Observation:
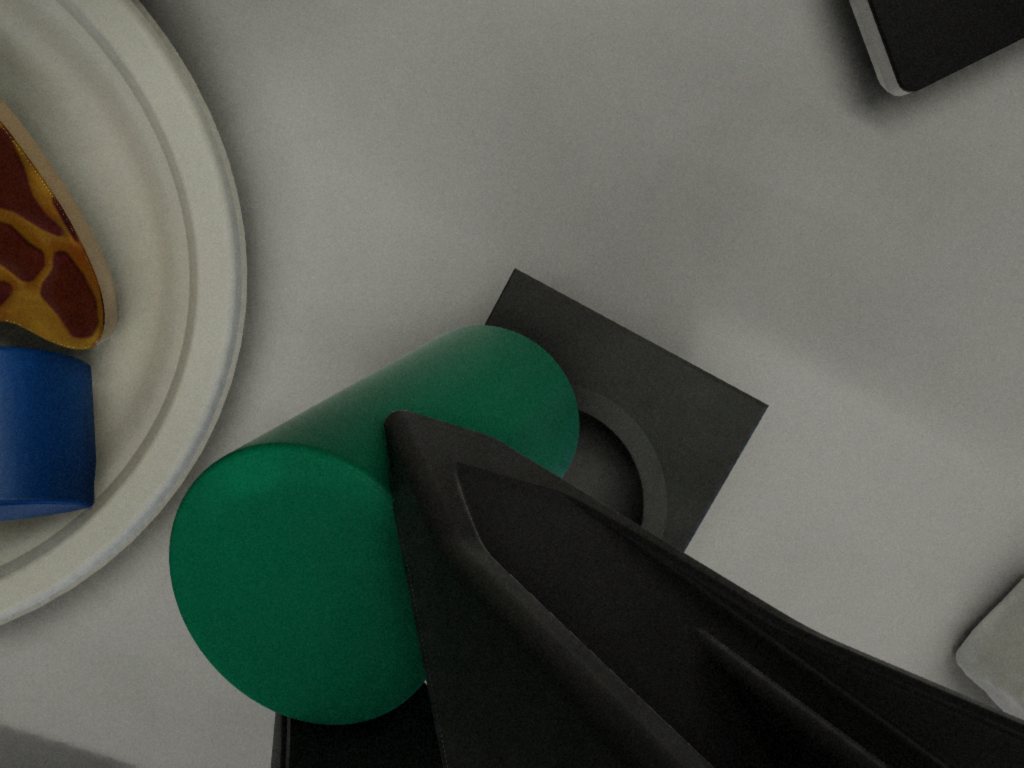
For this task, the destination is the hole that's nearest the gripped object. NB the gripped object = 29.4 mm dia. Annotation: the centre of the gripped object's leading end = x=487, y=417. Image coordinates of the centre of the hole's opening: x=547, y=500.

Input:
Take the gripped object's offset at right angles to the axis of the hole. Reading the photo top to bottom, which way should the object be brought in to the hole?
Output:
Toward the bottom
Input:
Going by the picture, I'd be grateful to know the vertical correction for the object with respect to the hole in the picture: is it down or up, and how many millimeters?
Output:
Down, 14.7 mm
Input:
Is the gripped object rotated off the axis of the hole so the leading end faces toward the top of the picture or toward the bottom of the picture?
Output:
Up
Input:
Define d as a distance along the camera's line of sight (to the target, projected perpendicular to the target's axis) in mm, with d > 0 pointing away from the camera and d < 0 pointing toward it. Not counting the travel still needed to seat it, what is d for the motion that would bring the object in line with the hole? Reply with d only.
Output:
-4.1
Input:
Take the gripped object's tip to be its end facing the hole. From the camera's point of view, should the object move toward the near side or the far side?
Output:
Toward the near side.
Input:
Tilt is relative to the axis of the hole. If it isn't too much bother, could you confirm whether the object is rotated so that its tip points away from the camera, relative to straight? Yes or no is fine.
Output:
No
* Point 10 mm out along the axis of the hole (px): x=531, y=507
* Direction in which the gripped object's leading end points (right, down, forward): [0.28, -0.25, 0.93]
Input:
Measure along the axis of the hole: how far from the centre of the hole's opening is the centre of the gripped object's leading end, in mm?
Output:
Can't tell exactly from nearly end-on: roughly 6 to 22 mm. A side view would settle it.
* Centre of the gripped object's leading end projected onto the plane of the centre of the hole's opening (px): x=504, y=417
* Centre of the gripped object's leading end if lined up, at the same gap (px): x=532, y=506
